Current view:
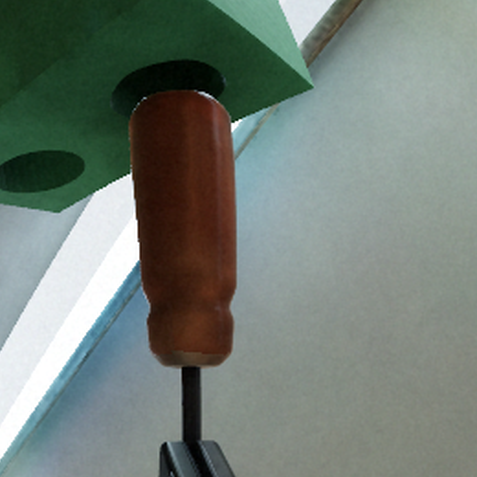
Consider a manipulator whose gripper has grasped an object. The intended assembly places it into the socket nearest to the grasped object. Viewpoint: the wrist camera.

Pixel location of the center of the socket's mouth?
(168, 93)
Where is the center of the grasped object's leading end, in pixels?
(178, 110)
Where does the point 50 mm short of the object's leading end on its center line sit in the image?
(187, 249)
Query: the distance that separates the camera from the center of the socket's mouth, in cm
19.5 cm
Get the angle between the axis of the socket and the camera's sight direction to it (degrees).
58°
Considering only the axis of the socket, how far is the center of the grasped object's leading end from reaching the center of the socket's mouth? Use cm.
0.42 cm
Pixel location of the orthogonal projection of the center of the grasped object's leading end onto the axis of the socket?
(171, 103)
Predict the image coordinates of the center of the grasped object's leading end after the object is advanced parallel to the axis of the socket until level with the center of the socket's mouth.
(175, 100)
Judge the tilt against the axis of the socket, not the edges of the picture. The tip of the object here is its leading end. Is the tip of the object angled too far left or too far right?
Too far right
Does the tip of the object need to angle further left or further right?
Further left
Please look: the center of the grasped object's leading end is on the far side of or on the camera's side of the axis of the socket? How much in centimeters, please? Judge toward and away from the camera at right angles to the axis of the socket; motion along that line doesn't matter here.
far side, 0.60 cm
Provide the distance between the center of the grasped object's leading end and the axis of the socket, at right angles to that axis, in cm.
0.62 cm
